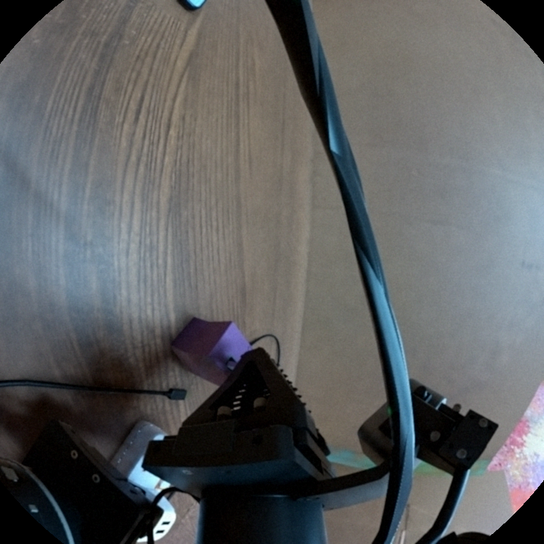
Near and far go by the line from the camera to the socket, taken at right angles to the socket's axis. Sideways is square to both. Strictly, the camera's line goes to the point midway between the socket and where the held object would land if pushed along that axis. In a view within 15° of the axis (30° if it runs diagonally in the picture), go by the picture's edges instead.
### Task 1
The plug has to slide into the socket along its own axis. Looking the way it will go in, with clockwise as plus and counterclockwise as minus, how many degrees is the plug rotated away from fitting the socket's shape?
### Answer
-10.9°
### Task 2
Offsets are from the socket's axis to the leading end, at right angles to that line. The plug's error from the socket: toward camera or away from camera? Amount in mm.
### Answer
Toward camera, 3 mm.
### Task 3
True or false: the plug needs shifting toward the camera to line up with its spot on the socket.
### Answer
False
